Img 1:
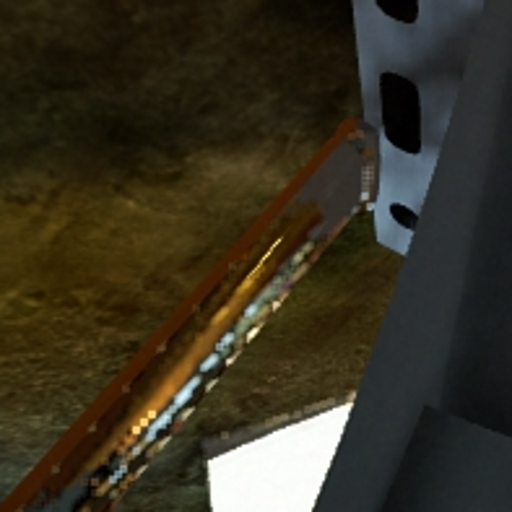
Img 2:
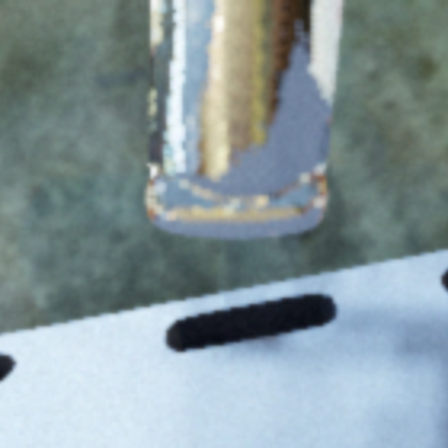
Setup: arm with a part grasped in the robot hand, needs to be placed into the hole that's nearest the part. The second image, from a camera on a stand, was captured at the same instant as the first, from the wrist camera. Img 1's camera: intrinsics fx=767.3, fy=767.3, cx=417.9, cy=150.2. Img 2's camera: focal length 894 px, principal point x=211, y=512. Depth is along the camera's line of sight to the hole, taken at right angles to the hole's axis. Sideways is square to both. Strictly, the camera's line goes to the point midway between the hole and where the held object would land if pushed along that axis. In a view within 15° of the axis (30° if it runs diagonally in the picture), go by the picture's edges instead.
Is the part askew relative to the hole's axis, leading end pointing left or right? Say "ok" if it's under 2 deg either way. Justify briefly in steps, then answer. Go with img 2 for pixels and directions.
Leading end at x=235, y=229
10 mm back along its center line: x=240, y=146
If it were straight, that would be at x=221, y=143
The difference has a component of 18.7 px right
At about 9.06 px/mm, that's 18.7 / 9.06 = 2.1 mm
Its rear end leans asin(2.1 / 10) = 12° that way, so its leading end points left
So: left
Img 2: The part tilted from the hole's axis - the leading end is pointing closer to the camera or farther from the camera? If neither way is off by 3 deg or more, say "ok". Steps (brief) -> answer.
If it were straight, the part would be seen about 67° from end-on
It's seen about 61° from end-on
Its rear end leans 67 - 61 = 6° closer to the camera, so its leading end points farther from the camera
So: farther
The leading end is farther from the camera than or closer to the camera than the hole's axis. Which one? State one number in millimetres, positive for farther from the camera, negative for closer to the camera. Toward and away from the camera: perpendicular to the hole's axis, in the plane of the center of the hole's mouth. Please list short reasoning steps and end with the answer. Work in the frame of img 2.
Img 2: leading end at x=235, y=229, hole at x=250, y=321
Img 1: leading end at x=365, y=156, hole at x=400, y=114
Let g be the gap along the axis, d the offset away from img 2's camera, and s the offset to the right in img 2
s ≈ 0.2 mm
In img 2 it looks 10.8 mm out along the axis: 0.88 g + 0.48 d = 10.8
In img 1 it looks 0.2 mm across the axis (right is positive): -0.89 d - 0.46 s = 0.2
Solving: g = 12.5 mm, d = -0.3 mm
So: -0.3
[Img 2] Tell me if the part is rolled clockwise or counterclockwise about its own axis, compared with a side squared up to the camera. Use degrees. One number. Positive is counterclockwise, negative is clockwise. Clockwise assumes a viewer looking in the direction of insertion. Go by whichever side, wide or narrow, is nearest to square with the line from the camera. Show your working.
Across its leading end, its midline runs from x=158, y=230 to x=312, y=228
Square to the camera, that would run from x=158, y=224 to x=313, y=233
So it's rolled about 8° counterclockwise
So: 8
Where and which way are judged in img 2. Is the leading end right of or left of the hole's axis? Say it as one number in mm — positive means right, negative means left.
0.2
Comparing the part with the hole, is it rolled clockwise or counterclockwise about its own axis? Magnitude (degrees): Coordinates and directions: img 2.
2 deg counterclockwise
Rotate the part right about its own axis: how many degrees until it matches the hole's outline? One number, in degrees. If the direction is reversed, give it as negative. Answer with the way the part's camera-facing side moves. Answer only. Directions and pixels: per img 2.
-2
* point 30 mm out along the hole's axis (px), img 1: x=308, y=221
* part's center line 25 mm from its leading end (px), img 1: x=294, y=239
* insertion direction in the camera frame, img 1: [0.53, -0.66, 0.53]
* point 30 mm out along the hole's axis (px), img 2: x=207, y=71
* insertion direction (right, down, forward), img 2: [0.18, 0.75, 0.64]
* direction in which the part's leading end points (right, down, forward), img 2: [-0.03, 0.69, 0.72]
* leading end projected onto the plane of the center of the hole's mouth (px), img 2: x=251, y=322
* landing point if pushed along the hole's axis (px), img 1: x=401, y=114
